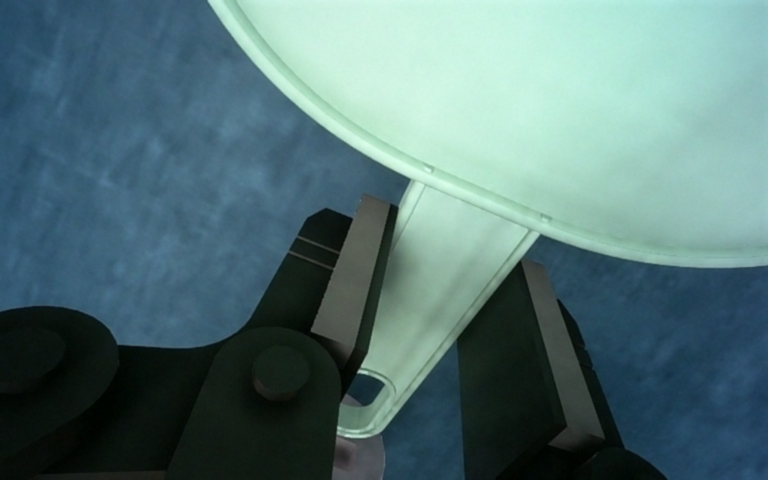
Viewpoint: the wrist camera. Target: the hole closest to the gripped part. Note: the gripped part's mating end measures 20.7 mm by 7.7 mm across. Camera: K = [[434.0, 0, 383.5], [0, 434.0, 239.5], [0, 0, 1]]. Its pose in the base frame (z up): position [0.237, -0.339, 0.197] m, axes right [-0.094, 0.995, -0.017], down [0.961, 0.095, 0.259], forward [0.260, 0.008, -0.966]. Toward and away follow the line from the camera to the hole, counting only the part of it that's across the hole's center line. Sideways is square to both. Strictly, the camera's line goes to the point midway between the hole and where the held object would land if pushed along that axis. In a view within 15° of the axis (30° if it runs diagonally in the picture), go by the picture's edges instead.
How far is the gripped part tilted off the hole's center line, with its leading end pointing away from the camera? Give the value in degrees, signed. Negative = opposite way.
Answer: +0.5

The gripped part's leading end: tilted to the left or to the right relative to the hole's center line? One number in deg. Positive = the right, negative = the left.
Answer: -0.8

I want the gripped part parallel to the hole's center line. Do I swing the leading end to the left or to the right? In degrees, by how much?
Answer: Right, 0.8°

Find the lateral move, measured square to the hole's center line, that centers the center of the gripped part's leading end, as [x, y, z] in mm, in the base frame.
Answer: [-1.1, 0.6, -3.3]

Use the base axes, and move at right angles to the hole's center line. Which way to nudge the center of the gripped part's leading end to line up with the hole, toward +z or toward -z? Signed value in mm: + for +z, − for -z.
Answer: -3.3

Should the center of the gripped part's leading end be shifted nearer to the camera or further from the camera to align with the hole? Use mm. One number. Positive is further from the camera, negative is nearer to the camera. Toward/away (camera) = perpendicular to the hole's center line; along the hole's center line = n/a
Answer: +3.4

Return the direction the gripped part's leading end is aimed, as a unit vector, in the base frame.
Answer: [0.89, -0.29, -0.36]

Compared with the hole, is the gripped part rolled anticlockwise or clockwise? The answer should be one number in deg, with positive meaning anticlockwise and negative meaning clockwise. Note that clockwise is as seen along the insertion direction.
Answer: +1.0

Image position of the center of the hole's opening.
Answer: (321, 446)

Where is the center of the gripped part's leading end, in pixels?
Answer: (338, 422)

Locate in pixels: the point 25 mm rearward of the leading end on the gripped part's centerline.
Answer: (370, 370)

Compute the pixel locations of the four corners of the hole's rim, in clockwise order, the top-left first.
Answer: (292, 420), (358, 444), (352, 473), (281, 448)

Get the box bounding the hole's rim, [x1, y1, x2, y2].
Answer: [281, 420, 358, 473]

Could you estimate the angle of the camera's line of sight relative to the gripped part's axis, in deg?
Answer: 32.0°

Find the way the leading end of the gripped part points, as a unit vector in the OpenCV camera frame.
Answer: [-0.36, 0.73, 0.58]

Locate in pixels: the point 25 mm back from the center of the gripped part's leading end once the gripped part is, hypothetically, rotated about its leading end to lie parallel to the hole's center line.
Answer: (369, 369)

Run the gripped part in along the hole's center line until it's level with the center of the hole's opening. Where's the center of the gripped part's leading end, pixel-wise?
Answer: (317, 457)
